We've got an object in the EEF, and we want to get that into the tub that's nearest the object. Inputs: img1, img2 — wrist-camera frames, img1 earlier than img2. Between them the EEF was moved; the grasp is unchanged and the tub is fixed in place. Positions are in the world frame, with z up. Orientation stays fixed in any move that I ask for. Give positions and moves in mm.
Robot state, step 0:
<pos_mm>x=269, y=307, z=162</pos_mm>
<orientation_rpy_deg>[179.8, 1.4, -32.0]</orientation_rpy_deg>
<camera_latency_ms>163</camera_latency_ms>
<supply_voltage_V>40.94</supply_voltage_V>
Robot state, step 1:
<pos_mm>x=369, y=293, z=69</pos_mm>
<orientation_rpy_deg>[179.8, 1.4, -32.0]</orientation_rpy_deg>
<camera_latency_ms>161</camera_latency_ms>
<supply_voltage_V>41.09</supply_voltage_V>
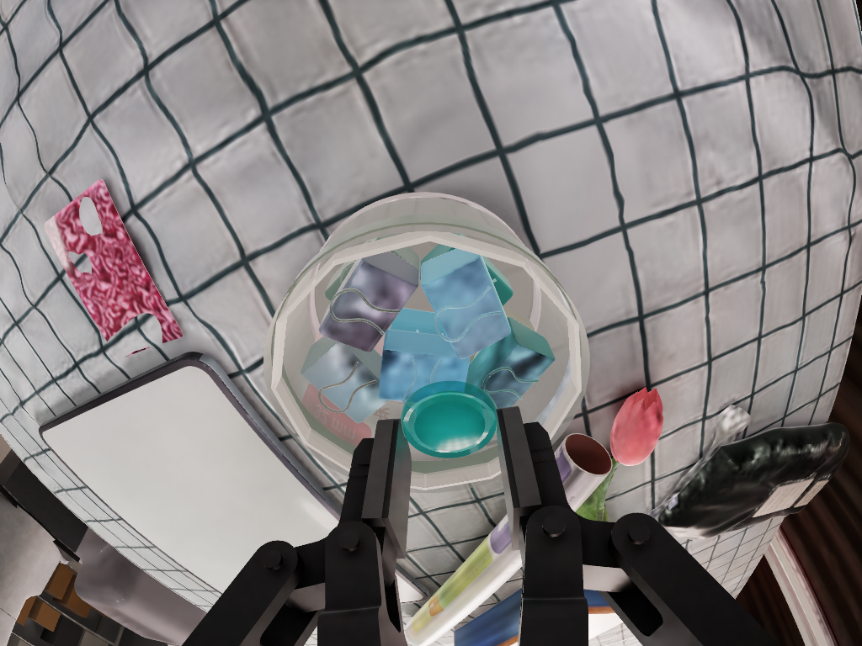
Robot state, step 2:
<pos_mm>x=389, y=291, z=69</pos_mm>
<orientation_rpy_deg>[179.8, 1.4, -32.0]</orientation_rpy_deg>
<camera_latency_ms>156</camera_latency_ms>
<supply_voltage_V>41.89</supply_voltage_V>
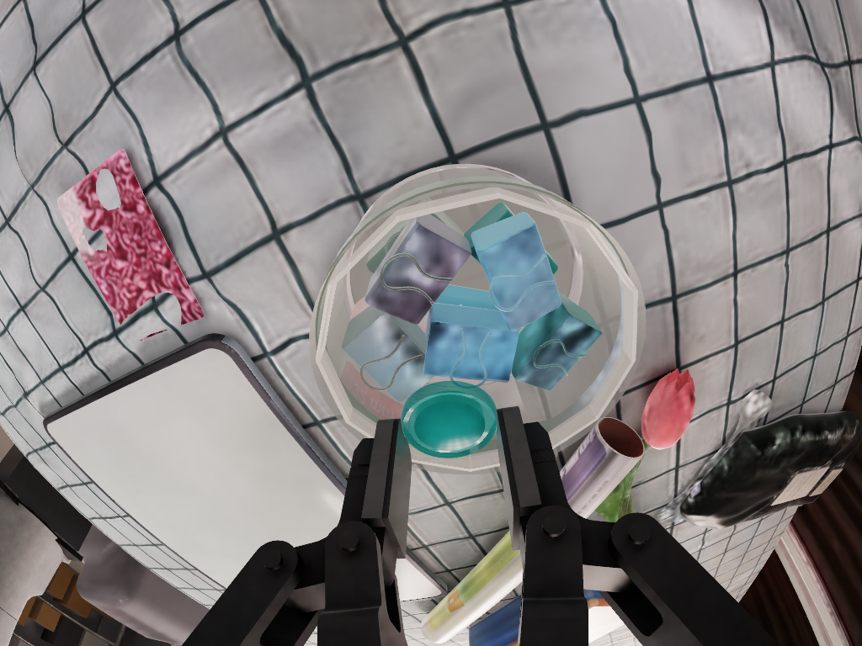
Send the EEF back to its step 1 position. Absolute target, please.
x=369, y=293, z=69
